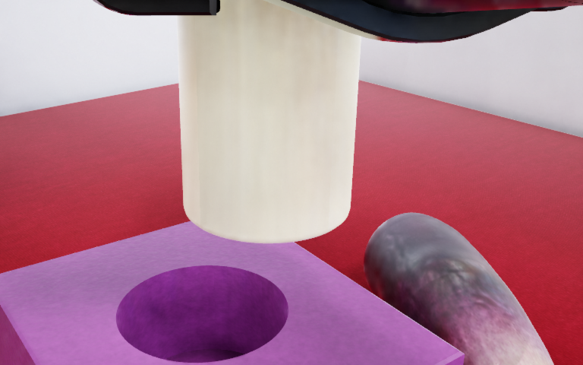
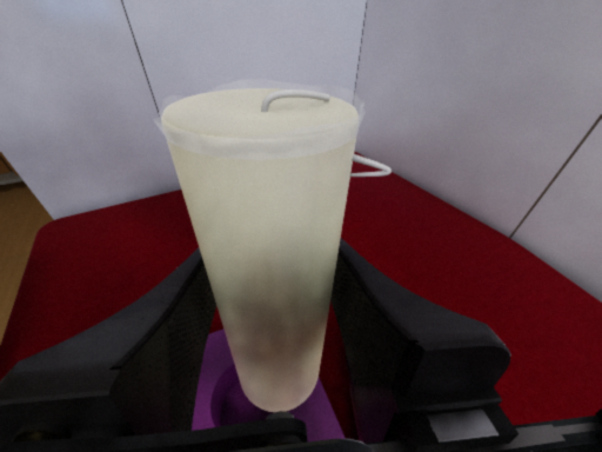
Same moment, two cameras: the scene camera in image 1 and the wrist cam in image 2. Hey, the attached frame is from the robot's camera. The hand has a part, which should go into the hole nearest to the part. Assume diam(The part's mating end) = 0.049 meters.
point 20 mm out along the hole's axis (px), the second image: [246, 384]
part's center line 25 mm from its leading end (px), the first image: [268, 128]
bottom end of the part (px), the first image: [267, 208]
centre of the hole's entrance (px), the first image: [203, 308]
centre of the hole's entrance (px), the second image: [249, 395]
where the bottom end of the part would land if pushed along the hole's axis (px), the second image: [280, 383]

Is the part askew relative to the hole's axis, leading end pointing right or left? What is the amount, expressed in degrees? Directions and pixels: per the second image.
left, 1°
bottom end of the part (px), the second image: [279, 366]
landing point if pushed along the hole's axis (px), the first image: [266, 287]

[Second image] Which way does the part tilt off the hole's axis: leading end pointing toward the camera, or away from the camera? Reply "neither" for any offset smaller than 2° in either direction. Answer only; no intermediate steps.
neither

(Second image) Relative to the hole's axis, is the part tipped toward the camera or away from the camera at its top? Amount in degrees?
away, 1°
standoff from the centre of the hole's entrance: 27.2 mm

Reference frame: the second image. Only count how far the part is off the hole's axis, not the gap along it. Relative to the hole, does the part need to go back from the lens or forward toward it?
Forward toward the lens, 1.0 mm.

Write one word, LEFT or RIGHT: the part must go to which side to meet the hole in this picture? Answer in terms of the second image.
LEFT

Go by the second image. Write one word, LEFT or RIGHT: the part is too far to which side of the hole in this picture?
RIGHT
